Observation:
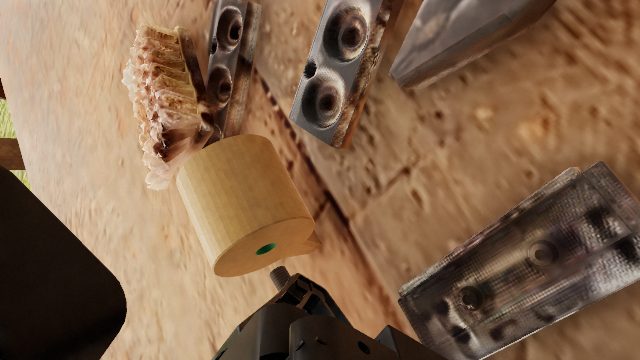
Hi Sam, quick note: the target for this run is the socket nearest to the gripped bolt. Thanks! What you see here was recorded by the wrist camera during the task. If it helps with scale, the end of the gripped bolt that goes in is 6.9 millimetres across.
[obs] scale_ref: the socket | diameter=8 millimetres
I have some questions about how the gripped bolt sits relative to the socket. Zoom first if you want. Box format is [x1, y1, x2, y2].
[210, 210, 310, 310]
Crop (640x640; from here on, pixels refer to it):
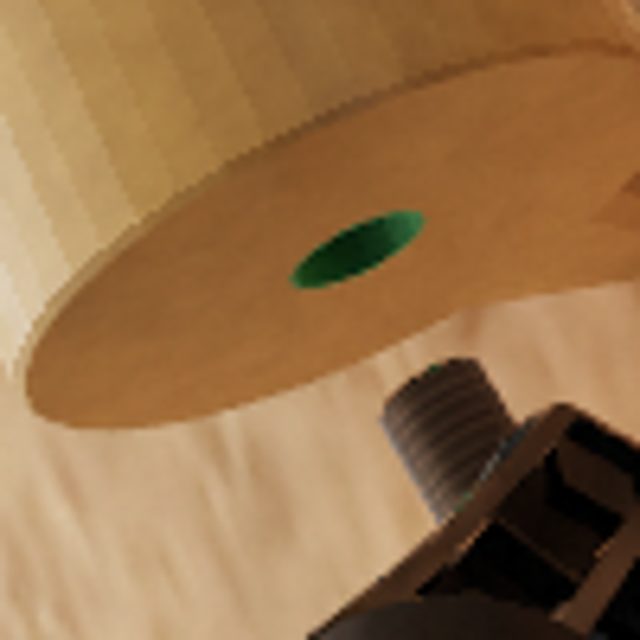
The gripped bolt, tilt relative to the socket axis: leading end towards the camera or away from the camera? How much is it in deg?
0°
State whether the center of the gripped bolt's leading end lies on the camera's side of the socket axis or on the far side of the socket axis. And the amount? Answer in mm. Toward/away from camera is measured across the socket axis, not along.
3.4 mm to the far side
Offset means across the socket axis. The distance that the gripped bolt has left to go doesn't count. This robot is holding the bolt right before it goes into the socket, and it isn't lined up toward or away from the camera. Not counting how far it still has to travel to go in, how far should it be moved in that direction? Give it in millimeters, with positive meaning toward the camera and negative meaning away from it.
+3.4 mm
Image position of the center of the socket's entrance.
(358, 250)
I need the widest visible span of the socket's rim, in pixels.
136
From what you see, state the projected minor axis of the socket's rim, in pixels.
43
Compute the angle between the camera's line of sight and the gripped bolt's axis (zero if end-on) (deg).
74
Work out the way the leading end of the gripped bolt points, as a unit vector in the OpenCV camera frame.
[-0.53, -0.76, 0.38]
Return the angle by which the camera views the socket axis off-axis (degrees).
71
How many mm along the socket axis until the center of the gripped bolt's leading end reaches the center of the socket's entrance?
8.1 mm
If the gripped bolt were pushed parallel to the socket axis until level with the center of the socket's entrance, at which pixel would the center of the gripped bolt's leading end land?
(367, 265)
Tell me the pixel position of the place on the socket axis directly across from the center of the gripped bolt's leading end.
(416, 370)
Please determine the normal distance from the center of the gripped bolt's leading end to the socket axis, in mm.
3.4
